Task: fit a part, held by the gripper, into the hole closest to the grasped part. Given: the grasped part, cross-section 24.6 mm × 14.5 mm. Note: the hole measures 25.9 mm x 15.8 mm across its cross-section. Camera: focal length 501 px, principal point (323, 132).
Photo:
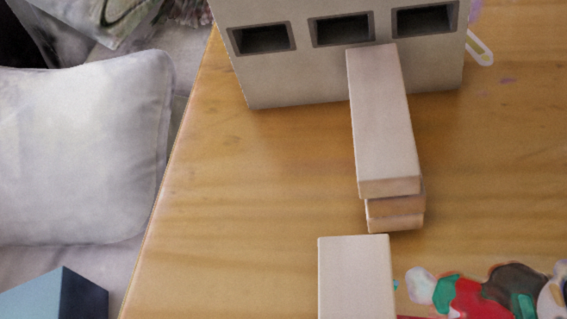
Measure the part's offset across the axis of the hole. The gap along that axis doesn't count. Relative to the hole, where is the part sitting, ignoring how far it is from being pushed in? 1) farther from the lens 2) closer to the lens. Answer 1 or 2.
1
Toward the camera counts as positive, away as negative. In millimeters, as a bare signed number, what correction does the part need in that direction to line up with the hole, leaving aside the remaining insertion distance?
6
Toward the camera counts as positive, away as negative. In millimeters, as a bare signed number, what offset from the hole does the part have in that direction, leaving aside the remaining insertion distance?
-6
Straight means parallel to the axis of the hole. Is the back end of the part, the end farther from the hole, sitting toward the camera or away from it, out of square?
Away from it
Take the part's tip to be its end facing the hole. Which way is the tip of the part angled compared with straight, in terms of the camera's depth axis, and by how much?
Toward the camera, 3°
